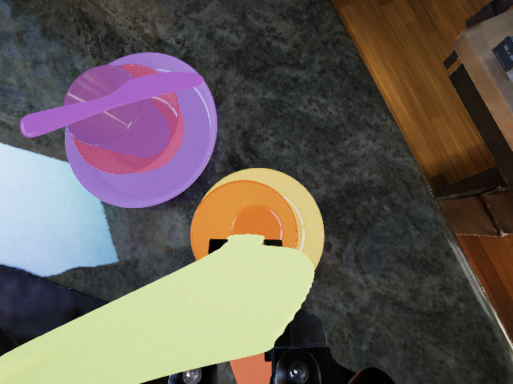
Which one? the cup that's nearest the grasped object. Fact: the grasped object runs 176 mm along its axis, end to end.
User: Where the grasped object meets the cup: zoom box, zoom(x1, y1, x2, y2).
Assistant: zoom(150, 50, 370, 270)
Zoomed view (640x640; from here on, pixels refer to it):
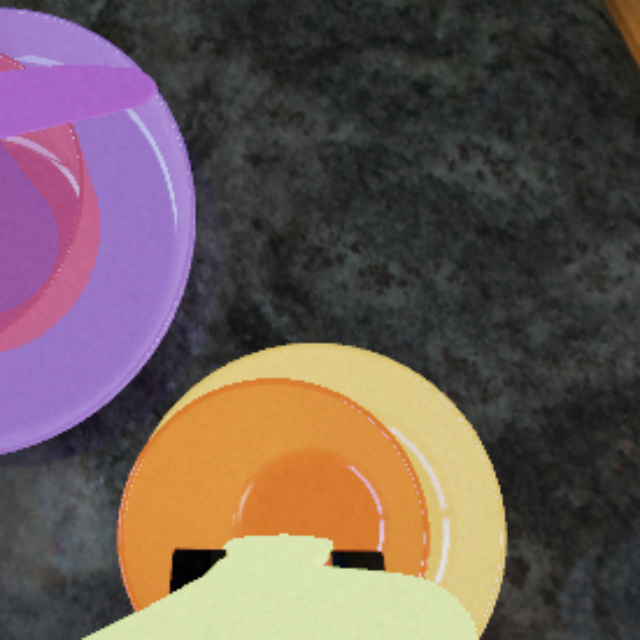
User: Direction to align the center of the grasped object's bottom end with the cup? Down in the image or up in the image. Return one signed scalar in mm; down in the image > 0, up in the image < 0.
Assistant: -1.6
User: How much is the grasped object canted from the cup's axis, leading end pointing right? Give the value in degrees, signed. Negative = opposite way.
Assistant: -7.4
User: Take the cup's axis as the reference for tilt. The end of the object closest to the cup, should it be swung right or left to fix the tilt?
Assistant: It should be swung right.
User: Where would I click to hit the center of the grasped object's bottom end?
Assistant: [283, 542]
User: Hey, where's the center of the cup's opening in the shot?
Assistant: [269, 534]
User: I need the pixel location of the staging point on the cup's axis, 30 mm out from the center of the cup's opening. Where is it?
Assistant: [244, 538]
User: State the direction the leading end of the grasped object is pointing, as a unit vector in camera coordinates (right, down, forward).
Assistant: [-0.01, 0.13, 0.99]
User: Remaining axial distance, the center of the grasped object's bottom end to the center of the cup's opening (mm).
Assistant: Can't tell exactly from nearly end-on: roughly 1 to 21 mm. A look from the side would settle it.
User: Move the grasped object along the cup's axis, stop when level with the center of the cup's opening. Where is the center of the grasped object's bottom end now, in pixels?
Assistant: [288, 541]
